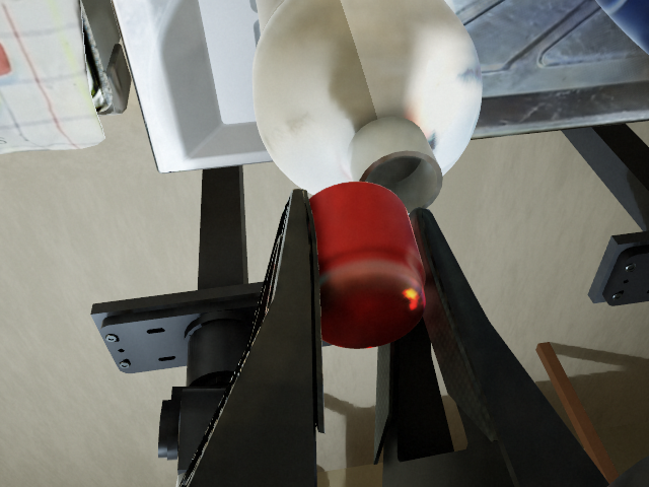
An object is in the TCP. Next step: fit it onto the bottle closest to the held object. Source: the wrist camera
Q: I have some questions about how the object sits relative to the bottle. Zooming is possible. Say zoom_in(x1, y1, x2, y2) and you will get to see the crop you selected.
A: zoom_in(190, 70, 500, 380)
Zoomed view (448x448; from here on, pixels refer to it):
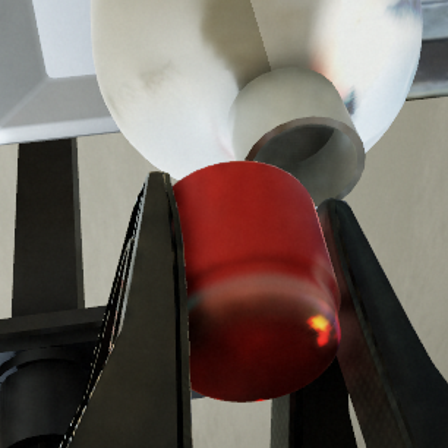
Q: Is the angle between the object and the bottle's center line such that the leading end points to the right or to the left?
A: right
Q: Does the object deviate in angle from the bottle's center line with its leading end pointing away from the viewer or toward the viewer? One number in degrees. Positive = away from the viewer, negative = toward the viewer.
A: 0
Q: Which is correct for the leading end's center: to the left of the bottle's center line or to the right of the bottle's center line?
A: left
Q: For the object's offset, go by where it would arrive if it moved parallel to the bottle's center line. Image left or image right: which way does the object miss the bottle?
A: Image left
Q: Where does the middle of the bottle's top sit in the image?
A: (303, 169)
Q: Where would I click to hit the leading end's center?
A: (232, 221)
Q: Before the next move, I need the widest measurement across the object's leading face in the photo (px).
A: 164
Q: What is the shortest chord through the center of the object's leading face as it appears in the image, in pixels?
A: 120
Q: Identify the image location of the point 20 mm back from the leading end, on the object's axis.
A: (247, 308)
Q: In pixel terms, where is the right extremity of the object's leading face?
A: (311, 198)
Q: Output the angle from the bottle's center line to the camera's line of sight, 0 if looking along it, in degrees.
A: 40
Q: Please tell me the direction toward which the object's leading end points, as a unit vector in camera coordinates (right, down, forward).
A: [-0.09, -0.69, 0.72]
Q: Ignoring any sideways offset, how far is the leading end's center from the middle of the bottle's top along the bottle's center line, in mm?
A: 8.3 mm
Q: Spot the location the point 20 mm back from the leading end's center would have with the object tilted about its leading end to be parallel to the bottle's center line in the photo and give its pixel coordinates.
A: (253, 305)
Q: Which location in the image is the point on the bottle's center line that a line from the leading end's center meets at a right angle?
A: (314, 199)
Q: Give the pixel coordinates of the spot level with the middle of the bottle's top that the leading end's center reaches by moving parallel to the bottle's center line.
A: (224, 191)
